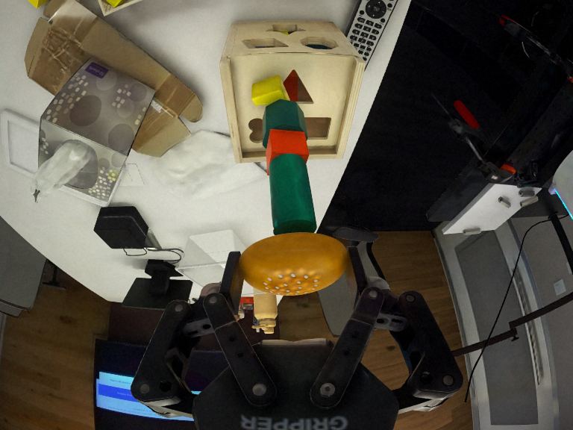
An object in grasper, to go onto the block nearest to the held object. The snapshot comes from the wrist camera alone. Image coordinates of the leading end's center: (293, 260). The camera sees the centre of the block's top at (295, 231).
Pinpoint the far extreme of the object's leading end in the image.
(295, 280)
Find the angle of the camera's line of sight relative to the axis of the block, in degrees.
62 deg
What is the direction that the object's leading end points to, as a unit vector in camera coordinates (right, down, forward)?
[-0.07, -0.80, 0.60]
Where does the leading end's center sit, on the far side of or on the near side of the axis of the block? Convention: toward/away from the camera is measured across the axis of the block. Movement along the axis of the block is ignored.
far side
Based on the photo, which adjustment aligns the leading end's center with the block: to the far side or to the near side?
near side
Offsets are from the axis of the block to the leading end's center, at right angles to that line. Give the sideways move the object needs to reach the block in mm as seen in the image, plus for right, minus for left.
+3.6 mm
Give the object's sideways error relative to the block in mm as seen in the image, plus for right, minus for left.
-3.6 mm
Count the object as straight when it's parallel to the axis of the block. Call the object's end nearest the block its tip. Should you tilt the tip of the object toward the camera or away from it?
toward
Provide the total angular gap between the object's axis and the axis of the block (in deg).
5 deg
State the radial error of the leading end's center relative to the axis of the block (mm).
4.6 mm
